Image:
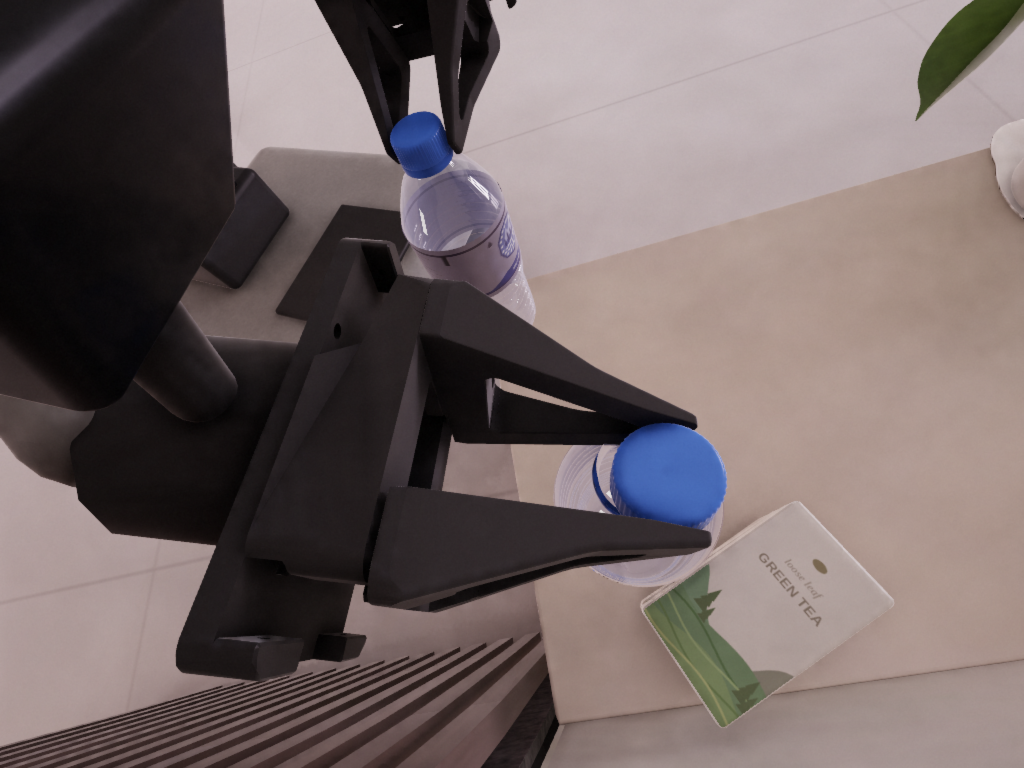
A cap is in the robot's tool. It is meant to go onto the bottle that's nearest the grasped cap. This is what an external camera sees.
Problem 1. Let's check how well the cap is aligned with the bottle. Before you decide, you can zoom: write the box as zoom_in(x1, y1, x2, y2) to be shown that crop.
zoom_in(550, 370, 810, 630)
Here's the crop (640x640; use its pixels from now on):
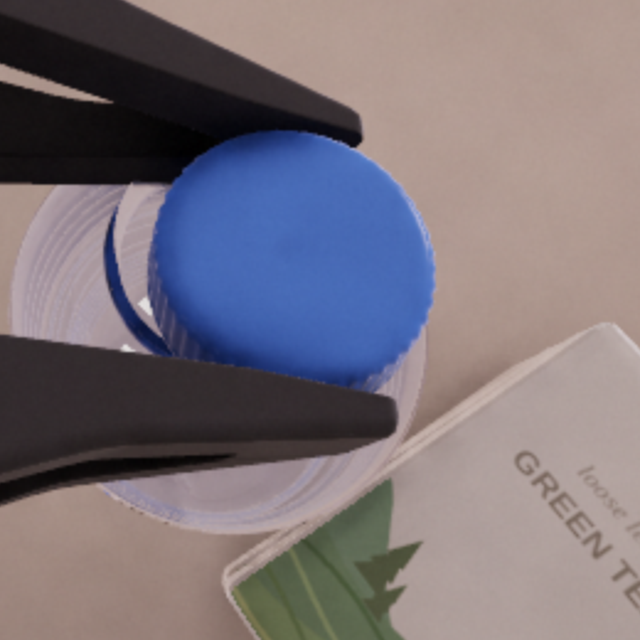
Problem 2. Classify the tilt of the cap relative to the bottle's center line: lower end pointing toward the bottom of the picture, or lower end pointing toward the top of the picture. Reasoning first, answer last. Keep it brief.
Lower end at [277, 284]
10 mm back along its center line: [288, 257]
If it were straight, that would be at [285, 266]
The difference has a component of 8.2 px toward the top of the picture
At about 9.39 px/mm, that's 8.2 / 9.39 = 0.9 mm
Its tail end leans asin(0.9 / 10) = 5° that way, so its lower end points toward the bottom of the picture
Answer: Down
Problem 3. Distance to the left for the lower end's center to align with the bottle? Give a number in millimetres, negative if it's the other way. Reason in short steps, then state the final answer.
Lower end at [277, 284], bottle at [218, 239]
Gap along the axis ≈ 5.8 mm
Pushed straight on, it lands at [273, 294]
Its miss has a component of 47.6 px to the right
Scale that way ≈ 8.5 px/mm
Offset = 47.6 / 8.5 = 5.6 mm
Answer: 5.6
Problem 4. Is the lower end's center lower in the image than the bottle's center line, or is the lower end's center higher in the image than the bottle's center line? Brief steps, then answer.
Lower end at [277, 284], bottle at [218, 239]
Gap along the axis ≈ 5.8 mm
Pushed straight on, it lands at [273, 294]
Its miss has a component of 57.7 px toward the bottom of the picture
Scale that way ≈ 8.24 px/mm
Offset = 57.7 / 8.24 = 7.0 mm
Answer: Lower
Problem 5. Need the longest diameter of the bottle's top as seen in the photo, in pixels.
218
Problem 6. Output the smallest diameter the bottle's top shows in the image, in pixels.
200
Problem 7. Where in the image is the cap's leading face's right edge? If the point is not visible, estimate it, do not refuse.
[413, 280]
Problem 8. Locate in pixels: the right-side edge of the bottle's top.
[328, 233]
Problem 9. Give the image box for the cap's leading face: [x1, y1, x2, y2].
[147, 165, 416, 418]
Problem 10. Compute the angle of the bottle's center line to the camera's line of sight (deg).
14
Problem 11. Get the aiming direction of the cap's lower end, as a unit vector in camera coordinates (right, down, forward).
[0.18, 0.49, 0.86]
